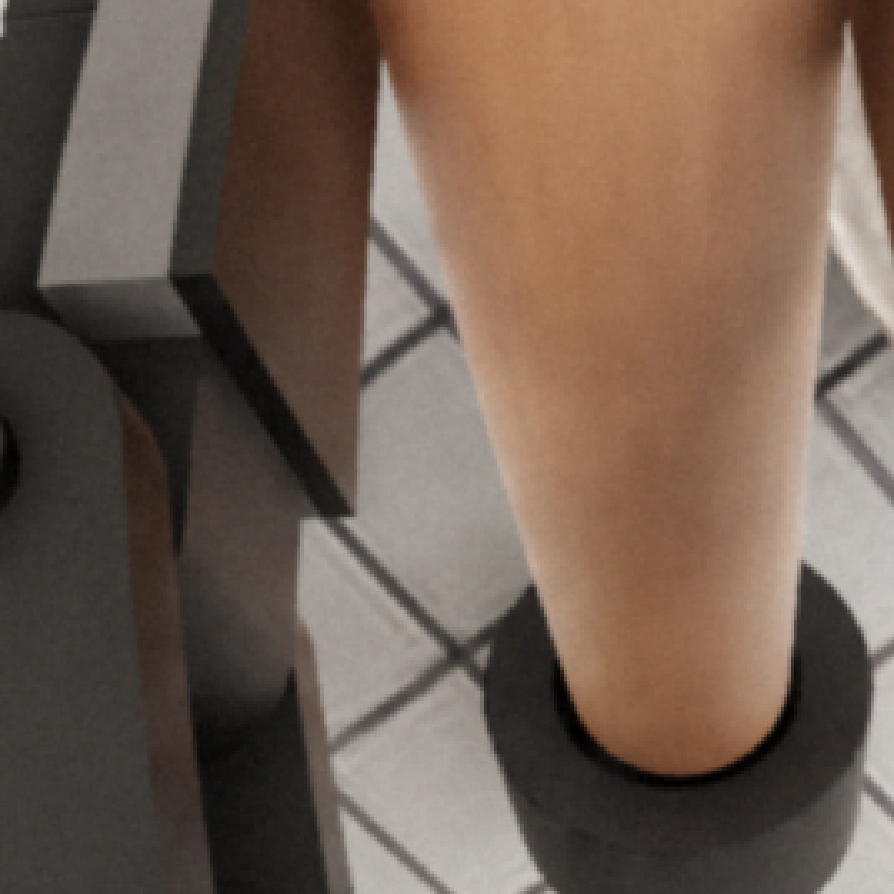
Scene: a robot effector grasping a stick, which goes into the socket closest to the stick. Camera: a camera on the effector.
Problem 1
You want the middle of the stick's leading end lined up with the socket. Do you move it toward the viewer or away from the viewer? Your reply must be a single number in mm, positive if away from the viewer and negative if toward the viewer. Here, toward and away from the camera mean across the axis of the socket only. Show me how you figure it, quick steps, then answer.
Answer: Leading end at (679, 676), socket at (676, 677)
Gap along the axis ≈ 3.9 mm
Pushed straight in, it lands at (681, 692)
Its miss has a component of 15.0 px toward the viewer
Scale that way ≈ 6.87 px/mm
Offset = 15.0 / 6.87 = 2.2 mm
Answer: +2.2
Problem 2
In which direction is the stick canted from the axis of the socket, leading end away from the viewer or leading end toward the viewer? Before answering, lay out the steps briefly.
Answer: Leading end at (679, 676)
50 mm back along its center line: (659, 491)
If it were straight, that would be at (656, 400)
The difference has a component of 83.6 px toward the viewer
At about 8.24 px/mm, that's 83.6 / 8.24 = 10.1 mm
Its back end leans asin(10.1 / 50) = 12° that way, so its leading end points away from the viewer
Answer: Away
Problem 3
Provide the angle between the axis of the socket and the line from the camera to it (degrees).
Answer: 31 deg
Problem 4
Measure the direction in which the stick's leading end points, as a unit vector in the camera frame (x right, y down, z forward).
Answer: [-0.03, 0.56, 0.83]
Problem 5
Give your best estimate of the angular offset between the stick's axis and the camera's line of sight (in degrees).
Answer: 20 deg
